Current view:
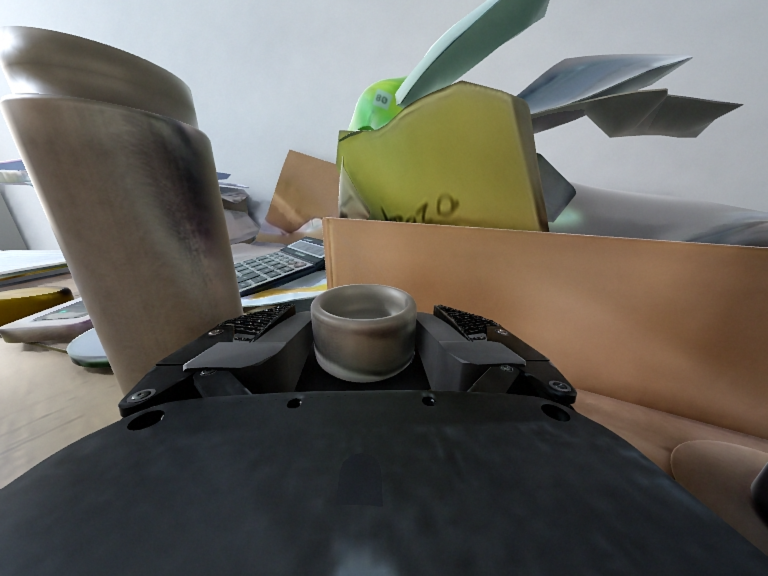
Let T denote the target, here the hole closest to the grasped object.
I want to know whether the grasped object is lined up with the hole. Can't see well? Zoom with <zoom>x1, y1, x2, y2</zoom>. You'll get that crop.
<zoom>280, 250, 470, 440</zoom>
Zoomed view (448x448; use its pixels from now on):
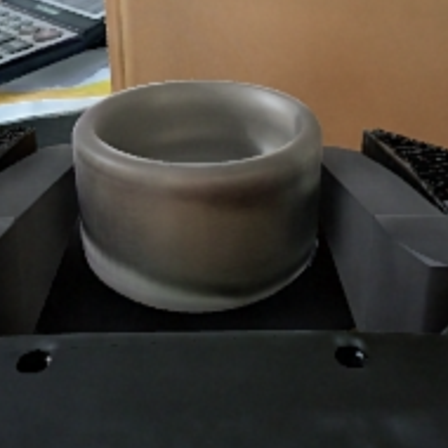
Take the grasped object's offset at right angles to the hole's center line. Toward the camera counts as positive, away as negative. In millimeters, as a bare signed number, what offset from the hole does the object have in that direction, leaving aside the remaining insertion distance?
4.9
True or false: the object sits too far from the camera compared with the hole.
False
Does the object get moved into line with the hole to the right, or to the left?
right
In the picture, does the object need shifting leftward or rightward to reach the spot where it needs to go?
It needs shifting rightward.
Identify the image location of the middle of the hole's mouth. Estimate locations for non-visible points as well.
(205, 233)
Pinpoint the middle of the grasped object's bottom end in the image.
(201, 238)
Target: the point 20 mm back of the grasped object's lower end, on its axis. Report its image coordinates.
(201, 173)
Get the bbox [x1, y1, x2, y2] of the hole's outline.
[90, 180, 317, 311]
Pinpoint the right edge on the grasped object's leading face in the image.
(309, 235)
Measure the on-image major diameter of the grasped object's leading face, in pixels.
221
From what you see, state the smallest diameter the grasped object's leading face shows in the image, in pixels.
131
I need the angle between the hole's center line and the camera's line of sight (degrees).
57
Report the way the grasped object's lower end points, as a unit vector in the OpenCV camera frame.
[-0.02, 0.94, 0.33]
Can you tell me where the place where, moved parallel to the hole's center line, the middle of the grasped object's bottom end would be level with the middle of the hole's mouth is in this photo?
(201, 243)
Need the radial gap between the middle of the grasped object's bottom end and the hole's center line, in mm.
5.0
